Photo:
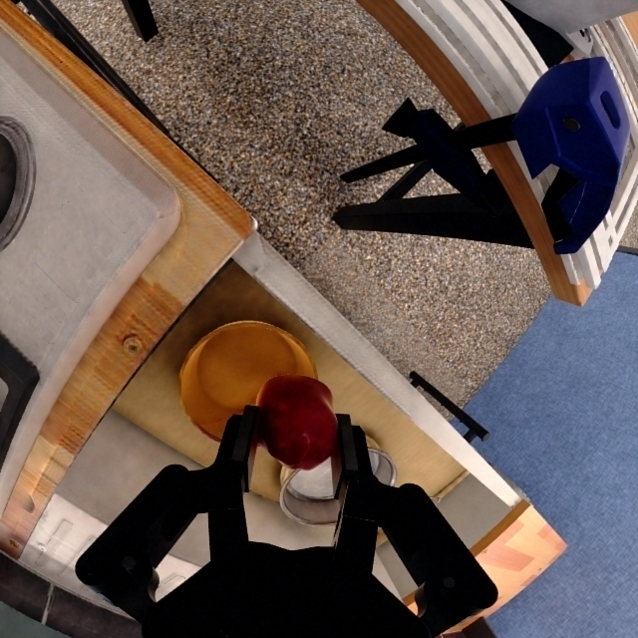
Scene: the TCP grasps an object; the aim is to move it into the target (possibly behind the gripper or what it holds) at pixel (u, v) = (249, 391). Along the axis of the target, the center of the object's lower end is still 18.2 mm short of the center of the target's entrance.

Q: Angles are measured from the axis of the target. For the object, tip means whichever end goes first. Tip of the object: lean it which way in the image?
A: Left
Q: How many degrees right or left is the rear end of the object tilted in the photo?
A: 5° left.
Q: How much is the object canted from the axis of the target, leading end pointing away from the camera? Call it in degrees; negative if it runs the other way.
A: -2
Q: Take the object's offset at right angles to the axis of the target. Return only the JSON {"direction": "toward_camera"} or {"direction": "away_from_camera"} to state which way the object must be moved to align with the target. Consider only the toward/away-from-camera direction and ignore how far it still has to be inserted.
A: {"direction": "toward_camera"}
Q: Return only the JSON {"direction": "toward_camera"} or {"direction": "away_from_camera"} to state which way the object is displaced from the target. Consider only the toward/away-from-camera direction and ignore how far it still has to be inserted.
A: {"direction": "away_from_camera"}
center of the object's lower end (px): (293, 405)
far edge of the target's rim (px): (264, 443)
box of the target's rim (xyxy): [182, 326, 315, 444]
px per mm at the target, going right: 1.7
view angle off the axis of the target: 29 degrees
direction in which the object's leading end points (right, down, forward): [-0.17, -0.33, 0.93]
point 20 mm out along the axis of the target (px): (251, 409)
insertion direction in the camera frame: [-0.26, -0.27, 0.93]
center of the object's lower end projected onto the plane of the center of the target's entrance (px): (287, 389)
